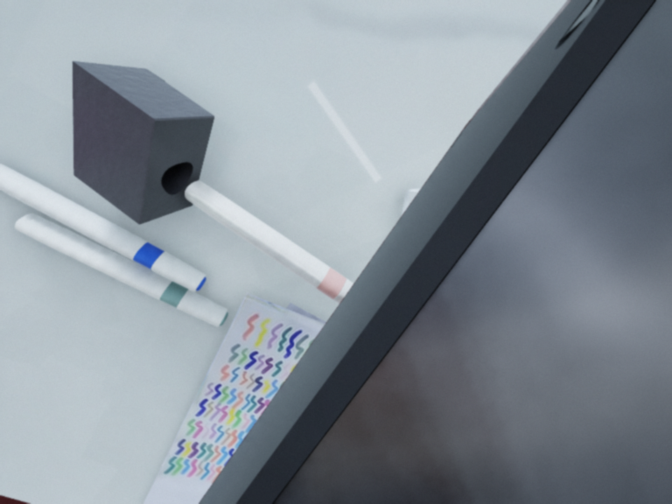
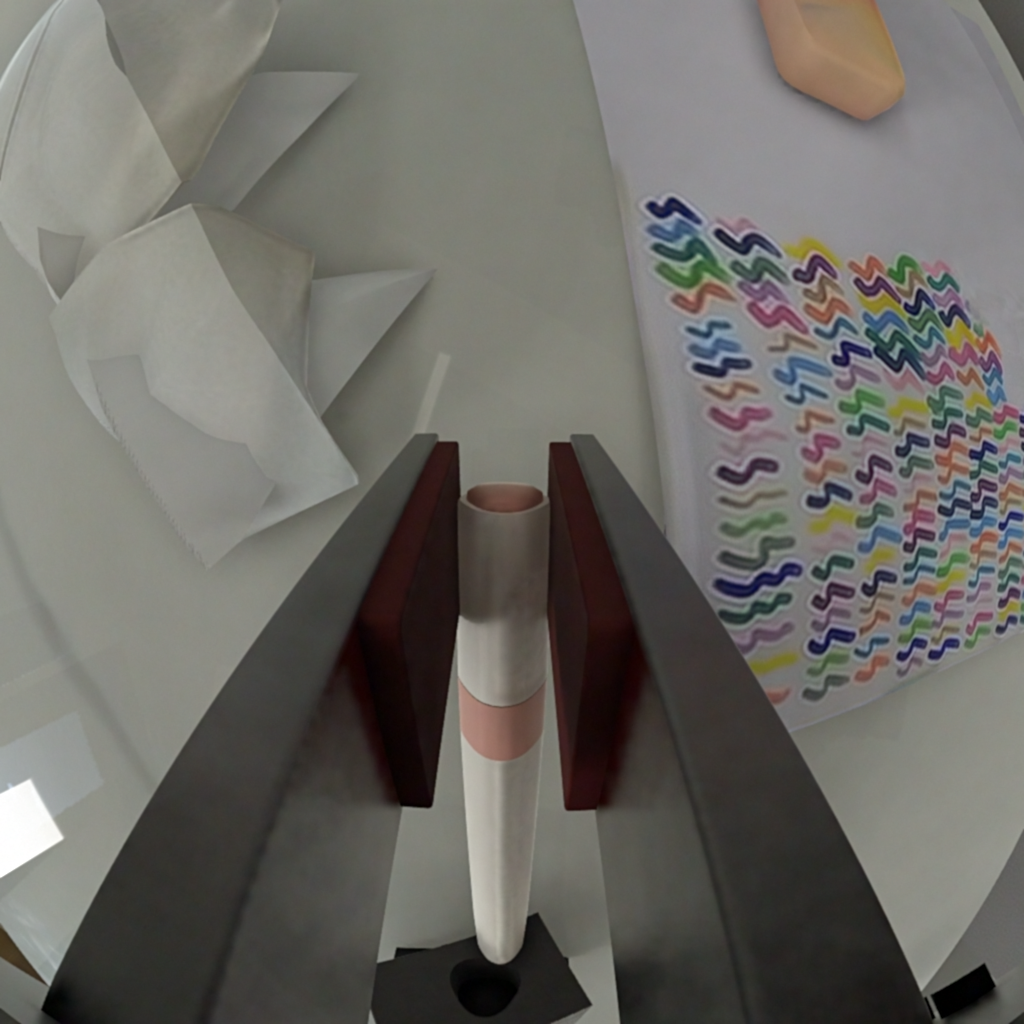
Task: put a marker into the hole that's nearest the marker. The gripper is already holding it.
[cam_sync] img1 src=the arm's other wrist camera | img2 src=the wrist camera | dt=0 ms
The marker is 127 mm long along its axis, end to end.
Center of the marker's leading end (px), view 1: [191, 189]
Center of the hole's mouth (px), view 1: [177, 178]
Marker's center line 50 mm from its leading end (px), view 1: [269, 242]
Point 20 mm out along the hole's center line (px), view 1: [208, 201]
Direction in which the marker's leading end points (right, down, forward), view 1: [-0.82, -0.56, -0.07]
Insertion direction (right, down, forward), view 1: [-0.81, -0.58, 0.09]
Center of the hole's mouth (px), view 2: [485, 984]
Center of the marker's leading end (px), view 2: [500, 945]
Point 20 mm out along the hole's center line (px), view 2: [482, 969]
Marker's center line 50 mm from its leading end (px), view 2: [500, 850]
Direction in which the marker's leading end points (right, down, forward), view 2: [-0.02, 0.96, 0.28]
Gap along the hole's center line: 1.2 mm
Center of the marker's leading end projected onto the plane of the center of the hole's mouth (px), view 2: [500, 946]
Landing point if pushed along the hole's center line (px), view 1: [189, 187]

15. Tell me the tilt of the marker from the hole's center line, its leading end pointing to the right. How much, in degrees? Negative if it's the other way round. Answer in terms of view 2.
-0.4

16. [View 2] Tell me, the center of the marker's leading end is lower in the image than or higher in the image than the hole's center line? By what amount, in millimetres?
Higher, 12.3 mm

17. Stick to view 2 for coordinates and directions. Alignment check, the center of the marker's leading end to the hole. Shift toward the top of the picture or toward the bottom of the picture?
Down

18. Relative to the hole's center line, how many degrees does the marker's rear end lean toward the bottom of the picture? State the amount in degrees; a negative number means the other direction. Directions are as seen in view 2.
-9.0

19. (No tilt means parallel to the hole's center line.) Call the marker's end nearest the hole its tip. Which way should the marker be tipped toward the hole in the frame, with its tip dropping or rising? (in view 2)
rising

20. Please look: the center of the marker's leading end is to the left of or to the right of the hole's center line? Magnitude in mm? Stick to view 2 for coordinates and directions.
Right, 3.9 mm

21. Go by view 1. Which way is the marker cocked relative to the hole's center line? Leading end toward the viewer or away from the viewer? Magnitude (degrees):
Toward, 8.8°

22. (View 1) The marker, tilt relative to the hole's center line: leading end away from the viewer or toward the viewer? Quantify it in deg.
Toward, 8.8°
